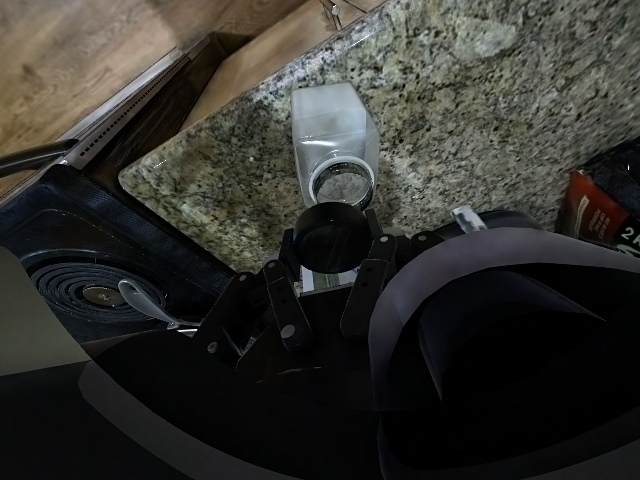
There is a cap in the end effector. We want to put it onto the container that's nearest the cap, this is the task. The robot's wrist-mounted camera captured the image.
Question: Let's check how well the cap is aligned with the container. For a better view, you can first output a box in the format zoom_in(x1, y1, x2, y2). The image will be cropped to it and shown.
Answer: zoom_in(240, 130, 420, 310)
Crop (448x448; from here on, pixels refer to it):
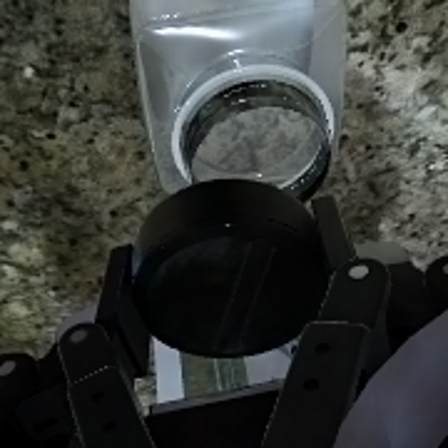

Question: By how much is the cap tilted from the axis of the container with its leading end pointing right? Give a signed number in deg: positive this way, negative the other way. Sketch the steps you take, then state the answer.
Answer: Leading end at x=226, y=251
10 mm back along its center line: x=228, y=275
If it were straight, that would be at x=230, y=276
The difference has a component of 1.8 px left
At about 3.5 px/mm, that's 1.8 / 3.5 = 0.5 mm
Its rear end leans asin(0.5 / 10) = 3° that way, so its leading end points right
So: 3

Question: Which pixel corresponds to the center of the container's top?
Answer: x=261, y=168

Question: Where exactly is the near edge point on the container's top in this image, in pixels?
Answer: x=249, y=105

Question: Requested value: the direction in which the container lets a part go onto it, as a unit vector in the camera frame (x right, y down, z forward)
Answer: [-0.10, -0.73, 0.68]

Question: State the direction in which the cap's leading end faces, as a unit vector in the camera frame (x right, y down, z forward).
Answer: [-0.04, -0.71, 0.71]

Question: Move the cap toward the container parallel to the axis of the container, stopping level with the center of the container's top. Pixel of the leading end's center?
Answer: x=214, y=184
